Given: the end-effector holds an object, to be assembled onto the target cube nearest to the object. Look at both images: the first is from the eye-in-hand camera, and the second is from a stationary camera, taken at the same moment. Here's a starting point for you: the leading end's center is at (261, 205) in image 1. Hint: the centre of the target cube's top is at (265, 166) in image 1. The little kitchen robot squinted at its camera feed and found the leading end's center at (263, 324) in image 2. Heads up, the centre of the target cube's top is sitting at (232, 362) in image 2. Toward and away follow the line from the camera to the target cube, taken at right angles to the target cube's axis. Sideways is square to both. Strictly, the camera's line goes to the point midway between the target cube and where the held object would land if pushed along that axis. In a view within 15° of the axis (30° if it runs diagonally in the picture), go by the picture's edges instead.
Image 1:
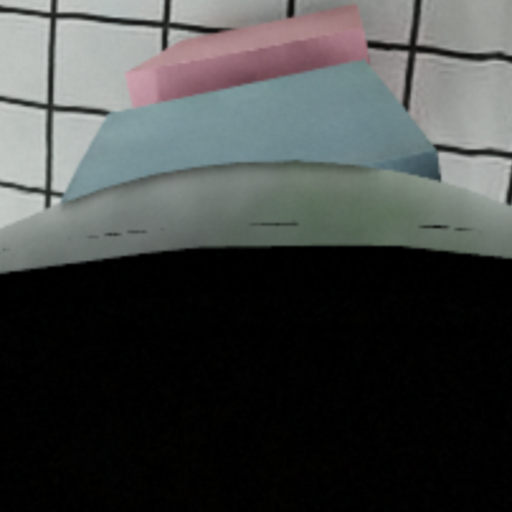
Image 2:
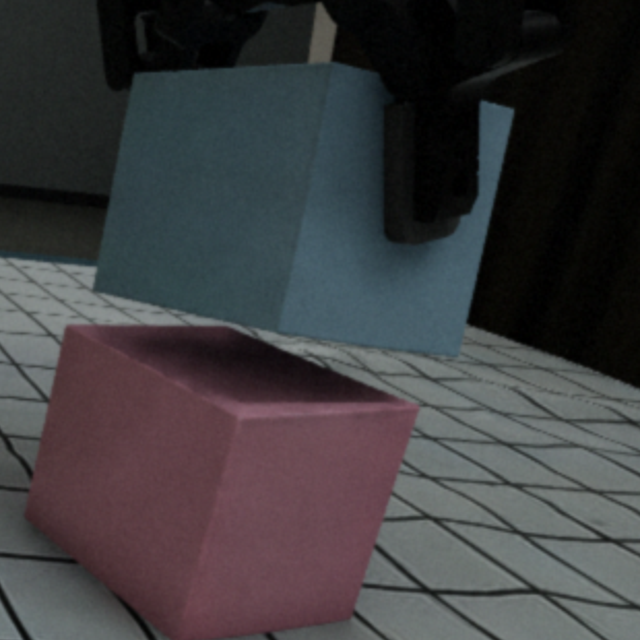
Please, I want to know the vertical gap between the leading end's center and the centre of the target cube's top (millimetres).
12.8

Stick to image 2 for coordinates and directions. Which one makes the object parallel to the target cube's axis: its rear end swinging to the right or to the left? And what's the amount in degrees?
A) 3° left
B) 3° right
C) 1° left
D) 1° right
B

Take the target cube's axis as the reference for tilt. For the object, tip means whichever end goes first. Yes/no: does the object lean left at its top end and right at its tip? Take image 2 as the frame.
yes

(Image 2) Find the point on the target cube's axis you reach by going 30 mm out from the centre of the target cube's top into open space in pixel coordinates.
(257, 268)

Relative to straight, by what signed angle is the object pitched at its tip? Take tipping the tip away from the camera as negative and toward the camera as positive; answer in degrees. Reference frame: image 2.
+9°

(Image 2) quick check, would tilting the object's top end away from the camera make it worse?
yes

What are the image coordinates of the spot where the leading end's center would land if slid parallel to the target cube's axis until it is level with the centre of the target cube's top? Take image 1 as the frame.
(266, 190)

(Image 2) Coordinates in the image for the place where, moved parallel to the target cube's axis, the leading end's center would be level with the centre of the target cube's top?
(253, 363)

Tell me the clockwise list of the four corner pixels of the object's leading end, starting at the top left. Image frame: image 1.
(106, 111), (363, 57), (400, 284), (169, 329)

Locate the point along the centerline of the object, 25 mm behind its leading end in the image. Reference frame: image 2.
(280, 243)

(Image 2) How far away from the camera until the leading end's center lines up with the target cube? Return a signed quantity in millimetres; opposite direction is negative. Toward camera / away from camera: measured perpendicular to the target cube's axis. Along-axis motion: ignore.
-4.8
